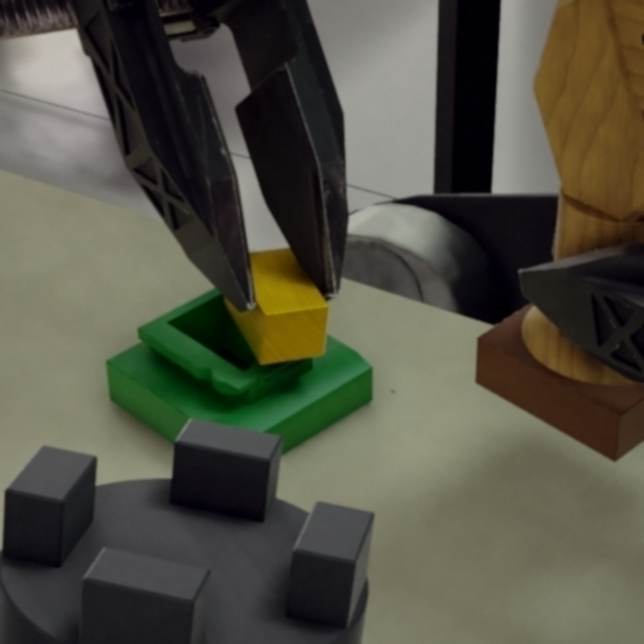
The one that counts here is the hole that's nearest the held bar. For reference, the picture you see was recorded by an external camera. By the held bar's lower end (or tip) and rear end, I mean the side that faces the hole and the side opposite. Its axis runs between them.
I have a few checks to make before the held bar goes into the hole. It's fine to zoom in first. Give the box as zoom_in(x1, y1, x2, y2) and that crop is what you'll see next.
zoom_in(110, 140, 430, 460)
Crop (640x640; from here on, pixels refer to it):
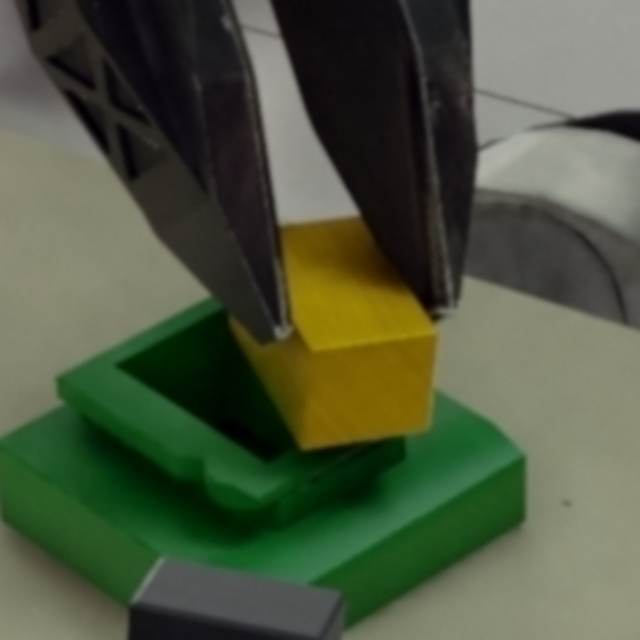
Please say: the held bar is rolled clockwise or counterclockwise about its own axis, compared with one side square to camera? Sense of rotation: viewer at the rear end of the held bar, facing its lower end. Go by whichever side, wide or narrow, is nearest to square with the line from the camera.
counterclockwise
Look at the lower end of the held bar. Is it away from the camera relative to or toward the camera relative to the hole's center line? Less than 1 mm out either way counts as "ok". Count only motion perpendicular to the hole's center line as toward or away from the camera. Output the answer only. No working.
toward
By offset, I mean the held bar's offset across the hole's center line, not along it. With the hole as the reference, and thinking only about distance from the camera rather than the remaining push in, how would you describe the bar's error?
Closer to the camera than the target
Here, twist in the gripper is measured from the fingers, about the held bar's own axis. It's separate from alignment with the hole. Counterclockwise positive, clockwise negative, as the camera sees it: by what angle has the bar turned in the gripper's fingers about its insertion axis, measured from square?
-9°
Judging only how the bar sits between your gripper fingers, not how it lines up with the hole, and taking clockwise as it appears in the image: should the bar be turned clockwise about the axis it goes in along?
No
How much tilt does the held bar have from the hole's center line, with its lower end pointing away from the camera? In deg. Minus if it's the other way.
0
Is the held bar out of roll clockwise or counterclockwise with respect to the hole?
clockwise
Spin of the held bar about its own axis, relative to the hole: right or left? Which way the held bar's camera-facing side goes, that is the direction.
left
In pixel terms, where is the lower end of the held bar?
(327, 380)
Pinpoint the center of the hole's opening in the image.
(244, 382)
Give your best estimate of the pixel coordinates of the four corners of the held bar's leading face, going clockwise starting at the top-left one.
(226, 328), (352, 310), (431, 434), (299, 454)
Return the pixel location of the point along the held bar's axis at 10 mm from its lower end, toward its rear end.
(333, 309)
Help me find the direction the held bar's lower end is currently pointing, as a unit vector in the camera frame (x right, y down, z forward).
[-0.09, 0.82, 0.56]
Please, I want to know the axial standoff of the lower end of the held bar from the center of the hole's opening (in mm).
1.7 mm
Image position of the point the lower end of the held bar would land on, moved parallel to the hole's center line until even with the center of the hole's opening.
(327, 392)
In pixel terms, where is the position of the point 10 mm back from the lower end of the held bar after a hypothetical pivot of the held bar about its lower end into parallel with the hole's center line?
(324, 309)
